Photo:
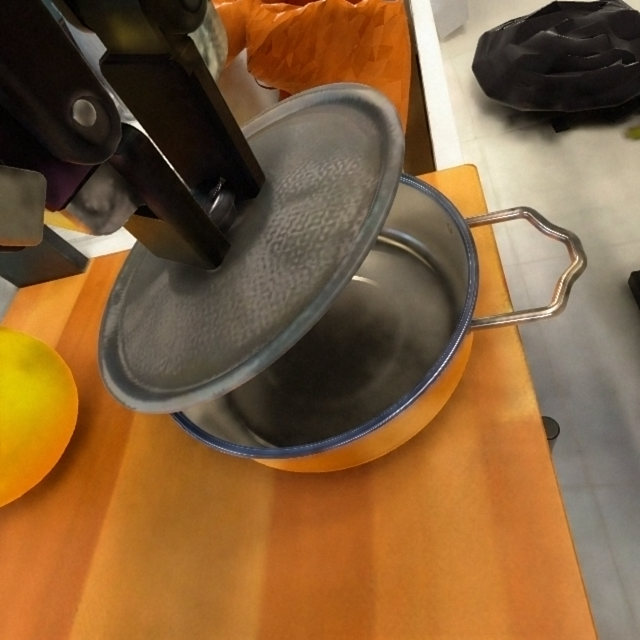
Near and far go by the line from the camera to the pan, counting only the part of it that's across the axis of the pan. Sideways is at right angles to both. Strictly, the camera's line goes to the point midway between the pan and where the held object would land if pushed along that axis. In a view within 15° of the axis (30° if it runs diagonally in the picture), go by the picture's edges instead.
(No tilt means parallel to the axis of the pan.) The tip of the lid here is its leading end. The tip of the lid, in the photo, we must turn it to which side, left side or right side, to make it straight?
left
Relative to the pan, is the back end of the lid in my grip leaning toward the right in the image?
No
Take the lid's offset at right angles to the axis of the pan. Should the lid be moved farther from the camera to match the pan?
No
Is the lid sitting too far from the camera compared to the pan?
Yes
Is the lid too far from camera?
Yes
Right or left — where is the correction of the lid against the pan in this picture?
Right
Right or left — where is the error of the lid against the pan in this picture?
Left
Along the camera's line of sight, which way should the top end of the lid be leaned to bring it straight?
Toward the camera
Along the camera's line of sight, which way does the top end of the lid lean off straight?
Away from the camera
